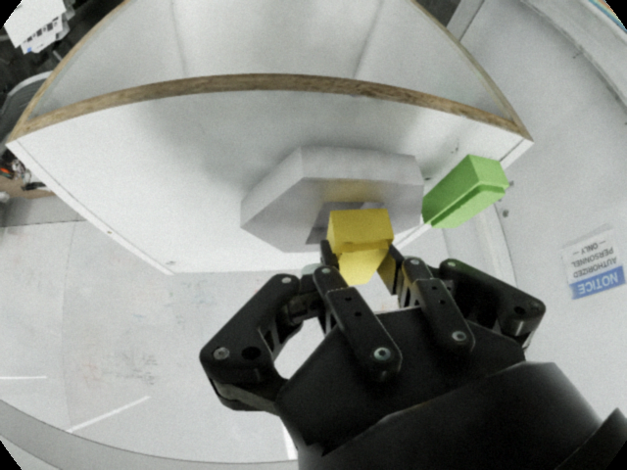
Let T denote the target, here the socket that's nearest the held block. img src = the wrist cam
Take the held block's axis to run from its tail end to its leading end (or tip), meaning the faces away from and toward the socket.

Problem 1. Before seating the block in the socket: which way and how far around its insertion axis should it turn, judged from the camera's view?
clockwise 8.3°
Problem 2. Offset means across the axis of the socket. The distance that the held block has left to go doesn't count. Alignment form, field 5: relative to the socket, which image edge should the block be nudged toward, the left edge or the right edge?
Left edge
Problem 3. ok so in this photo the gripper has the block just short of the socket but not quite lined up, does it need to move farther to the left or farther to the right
farther to the left
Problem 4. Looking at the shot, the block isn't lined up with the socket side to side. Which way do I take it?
Left
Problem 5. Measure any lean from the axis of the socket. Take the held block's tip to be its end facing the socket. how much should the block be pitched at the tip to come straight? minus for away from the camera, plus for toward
+7.7°
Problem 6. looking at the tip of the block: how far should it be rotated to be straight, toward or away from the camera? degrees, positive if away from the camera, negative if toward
-7.7°
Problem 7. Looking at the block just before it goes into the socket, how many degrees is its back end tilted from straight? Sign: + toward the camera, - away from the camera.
+7.7°
